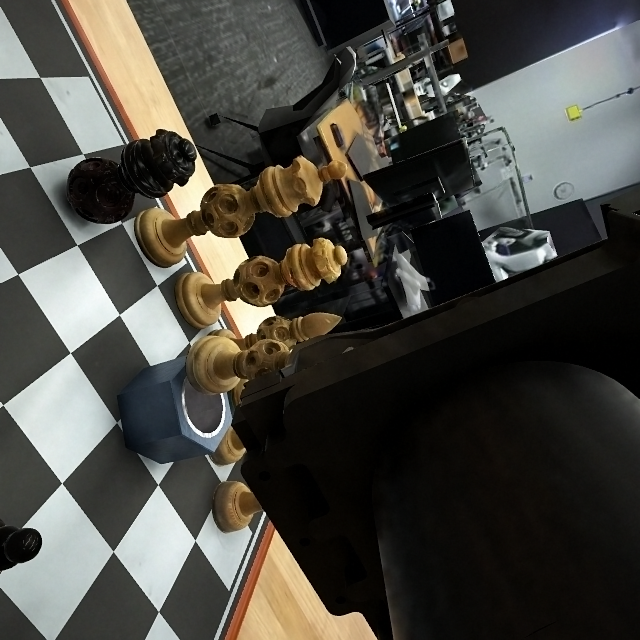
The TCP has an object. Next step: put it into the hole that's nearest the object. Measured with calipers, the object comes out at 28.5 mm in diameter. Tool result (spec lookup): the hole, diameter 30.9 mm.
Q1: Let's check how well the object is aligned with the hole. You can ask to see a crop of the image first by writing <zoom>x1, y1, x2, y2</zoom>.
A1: <zoom>140, 250, 410, 520</zoom>
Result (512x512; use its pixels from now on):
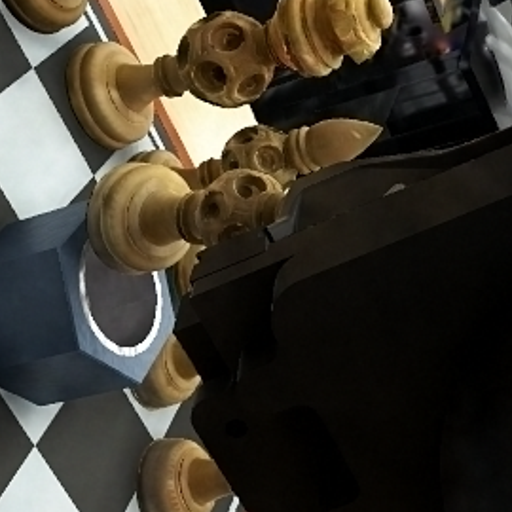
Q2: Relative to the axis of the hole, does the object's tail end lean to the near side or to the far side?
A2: near side
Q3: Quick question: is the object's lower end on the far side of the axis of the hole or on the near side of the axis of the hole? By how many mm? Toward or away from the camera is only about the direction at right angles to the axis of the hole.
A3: 5.4 mm to the near side
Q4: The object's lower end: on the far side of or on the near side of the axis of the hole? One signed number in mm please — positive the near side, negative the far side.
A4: 5.4
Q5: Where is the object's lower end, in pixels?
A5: (133, 218)
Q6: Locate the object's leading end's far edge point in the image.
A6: (178, 211)
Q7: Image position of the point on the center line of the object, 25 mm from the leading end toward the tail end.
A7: (196, 216)
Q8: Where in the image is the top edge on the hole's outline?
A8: (107, 230)
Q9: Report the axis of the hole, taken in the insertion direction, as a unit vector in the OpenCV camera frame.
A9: [-0.90, 0.27, 0.34]
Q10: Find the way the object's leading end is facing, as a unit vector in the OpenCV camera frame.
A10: [-0.74, 0.08, 0.66]
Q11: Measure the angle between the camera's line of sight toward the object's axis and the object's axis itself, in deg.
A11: 35
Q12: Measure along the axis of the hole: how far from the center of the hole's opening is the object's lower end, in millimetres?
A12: 12.2 mm
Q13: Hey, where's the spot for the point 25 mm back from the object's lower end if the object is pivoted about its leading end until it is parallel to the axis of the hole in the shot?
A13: (217, 194)
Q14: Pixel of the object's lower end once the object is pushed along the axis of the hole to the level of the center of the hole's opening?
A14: (94, 229)
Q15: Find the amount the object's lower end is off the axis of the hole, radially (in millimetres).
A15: 17.5
